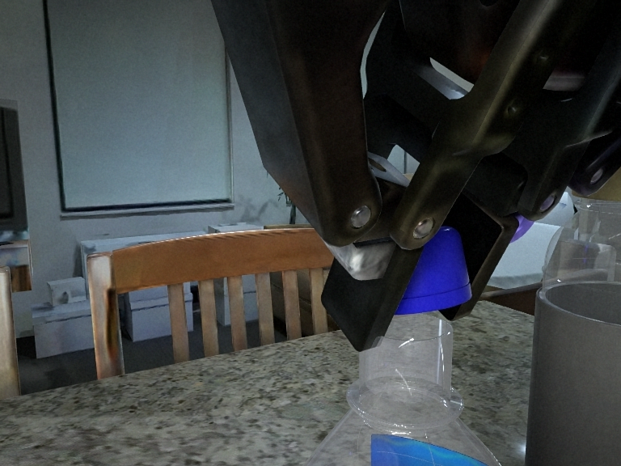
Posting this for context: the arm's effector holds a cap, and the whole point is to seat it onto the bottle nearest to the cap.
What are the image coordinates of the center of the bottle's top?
[405, 325]

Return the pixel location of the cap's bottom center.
[416, 302]

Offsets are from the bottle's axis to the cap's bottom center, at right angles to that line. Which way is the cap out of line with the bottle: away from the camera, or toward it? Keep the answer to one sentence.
It is out of line away from the camera.

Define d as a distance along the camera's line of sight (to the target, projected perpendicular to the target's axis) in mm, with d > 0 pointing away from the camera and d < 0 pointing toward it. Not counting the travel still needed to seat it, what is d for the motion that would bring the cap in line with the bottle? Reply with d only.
-4.2

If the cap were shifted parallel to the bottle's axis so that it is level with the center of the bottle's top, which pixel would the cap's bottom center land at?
[416, 321]

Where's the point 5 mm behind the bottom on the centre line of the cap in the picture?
[413, 285]

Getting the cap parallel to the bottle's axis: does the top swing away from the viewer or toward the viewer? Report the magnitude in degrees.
toward, 6°

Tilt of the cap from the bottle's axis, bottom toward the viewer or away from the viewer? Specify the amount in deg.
toward, 6°

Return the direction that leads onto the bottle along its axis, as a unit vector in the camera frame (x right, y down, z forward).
[0.01, 0.99, 0.16]

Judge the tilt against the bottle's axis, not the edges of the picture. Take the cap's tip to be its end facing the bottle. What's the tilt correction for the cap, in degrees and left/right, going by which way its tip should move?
10° left

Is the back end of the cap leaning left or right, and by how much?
Left, 10°

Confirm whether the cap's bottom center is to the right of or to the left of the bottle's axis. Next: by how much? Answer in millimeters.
right, 2.8 mm

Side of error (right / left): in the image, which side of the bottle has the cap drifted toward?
Right

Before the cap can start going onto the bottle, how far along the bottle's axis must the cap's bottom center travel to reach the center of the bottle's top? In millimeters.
5.4 mm

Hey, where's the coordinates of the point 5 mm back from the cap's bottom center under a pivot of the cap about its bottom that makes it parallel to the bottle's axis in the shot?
[417, 285]

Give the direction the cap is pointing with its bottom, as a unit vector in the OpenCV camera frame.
[0.16, 0.99, 0.02]
